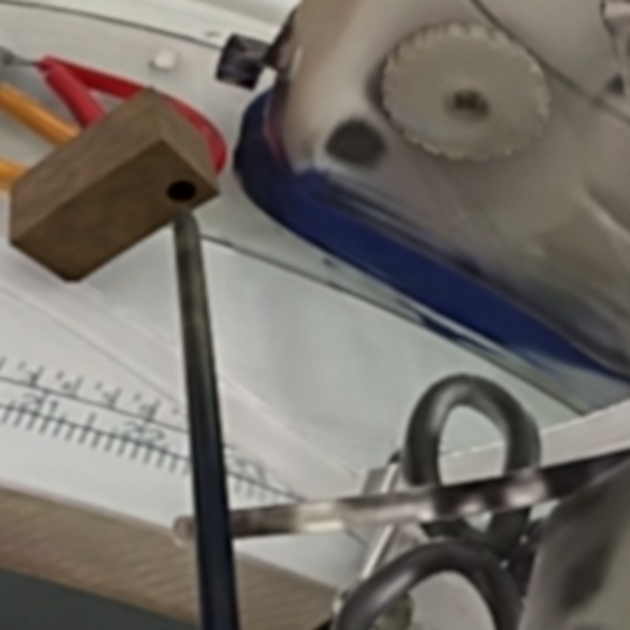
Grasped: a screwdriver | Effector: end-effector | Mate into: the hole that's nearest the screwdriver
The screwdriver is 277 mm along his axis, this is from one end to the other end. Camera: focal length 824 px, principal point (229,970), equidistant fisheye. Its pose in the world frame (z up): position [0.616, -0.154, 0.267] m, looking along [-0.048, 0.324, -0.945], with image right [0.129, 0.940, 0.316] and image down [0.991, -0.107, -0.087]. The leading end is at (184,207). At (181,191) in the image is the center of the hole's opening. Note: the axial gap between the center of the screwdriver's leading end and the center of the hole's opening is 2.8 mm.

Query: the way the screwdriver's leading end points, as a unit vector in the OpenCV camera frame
[-0.06, -0.99, 0.15]

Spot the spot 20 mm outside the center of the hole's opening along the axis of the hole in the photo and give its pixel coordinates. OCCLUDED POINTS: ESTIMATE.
(190,232)

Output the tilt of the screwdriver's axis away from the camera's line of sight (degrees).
28 deg

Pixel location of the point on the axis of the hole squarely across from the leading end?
(182,196)

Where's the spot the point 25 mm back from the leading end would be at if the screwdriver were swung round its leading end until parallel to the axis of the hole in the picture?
(195,261)

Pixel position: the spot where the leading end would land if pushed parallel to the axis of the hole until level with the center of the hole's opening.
(183,201)

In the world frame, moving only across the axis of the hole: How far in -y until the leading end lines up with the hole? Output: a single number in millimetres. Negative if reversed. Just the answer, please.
1.3

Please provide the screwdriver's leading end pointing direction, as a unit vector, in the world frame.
[-0.99, 0.09, -0.07]

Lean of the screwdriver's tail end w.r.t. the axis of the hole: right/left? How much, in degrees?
left, 3 deg

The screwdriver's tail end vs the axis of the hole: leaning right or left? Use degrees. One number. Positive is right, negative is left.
-3

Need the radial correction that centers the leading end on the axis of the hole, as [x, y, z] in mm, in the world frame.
[0.0, -1.3, 3.3]

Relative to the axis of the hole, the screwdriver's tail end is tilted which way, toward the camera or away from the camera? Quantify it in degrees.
toward, 6 deg

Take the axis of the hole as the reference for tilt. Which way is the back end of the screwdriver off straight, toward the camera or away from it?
Toward the camera, by 6°.

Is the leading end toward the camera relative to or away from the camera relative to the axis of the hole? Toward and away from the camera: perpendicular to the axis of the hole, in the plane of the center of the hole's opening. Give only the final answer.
away

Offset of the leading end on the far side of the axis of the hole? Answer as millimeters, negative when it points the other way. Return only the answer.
3.5
